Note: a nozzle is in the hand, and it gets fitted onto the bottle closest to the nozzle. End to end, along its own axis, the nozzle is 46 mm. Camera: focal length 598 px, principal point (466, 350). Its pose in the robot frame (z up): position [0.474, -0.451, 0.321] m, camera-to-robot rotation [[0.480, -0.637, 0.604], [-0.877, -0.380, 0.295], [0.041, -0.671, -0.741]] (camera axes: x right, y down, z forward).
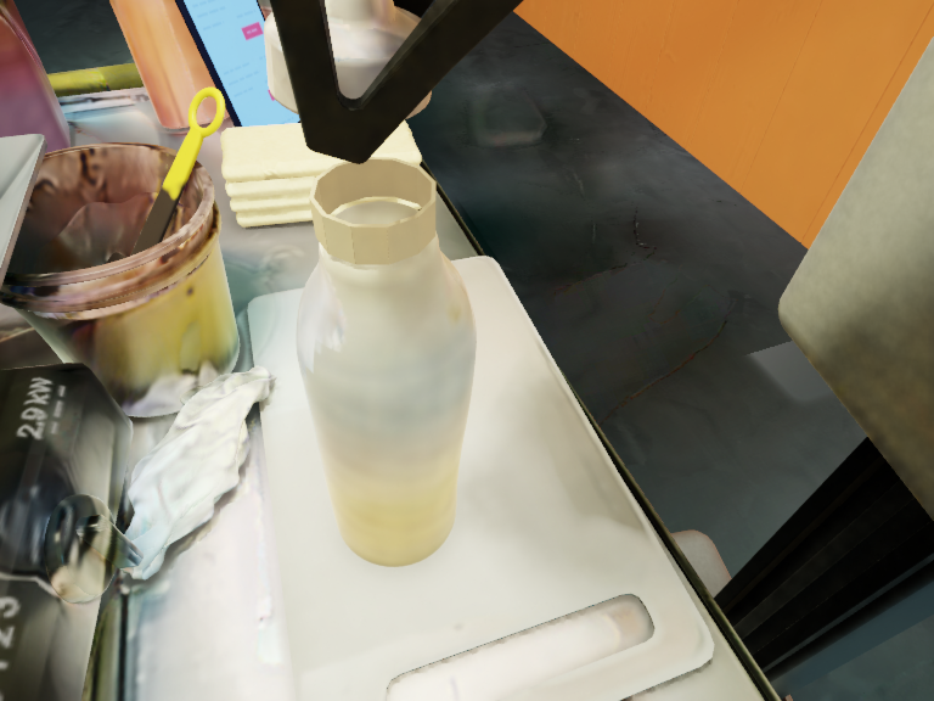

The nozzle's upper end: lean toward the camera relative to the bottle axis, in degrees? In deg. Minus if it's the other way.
-1

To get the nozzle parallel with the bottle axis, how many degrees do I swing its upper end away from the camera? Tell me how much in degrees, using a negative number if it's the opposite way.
-1

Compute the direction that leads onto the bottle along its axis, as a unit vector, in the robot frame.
[0.00, 0.00, -1.00]

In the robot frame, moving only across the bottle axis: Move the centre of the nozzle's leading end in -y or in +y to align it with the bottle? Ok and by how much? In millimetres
3 mm -y

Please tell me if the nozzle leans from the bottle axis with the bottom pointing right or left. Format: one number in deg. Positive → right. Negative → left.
-5

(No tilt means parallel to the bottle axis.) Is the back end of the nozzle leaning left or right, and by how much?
Right, 5°

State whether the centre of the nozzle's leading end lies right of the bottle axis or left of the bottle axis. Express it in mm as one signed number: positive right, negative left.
-4

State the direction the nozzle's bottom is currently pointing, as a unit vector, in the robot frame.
[-0.07, 0.06, -1.00]

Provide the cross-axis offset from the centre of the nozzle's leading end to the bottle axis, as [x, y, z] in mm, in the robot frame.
[2.2, -3.2, 0.0]
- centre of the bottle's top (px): (373, 189)
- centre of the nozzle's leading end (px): (350, 92)
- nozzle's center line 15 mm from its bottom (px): (350, 32)
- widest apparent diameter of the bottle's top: 127 px
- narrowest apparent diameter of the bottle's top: 71 px
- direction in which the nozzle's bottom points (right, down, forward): [-0.13, 0.69, 0.71]
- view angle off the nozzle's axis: 66°
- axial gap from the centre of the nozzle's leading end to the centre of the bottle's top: 30 mm
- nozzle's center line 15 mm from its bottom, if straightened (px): (344, 32)
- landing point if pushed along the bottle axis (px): (360, 189)
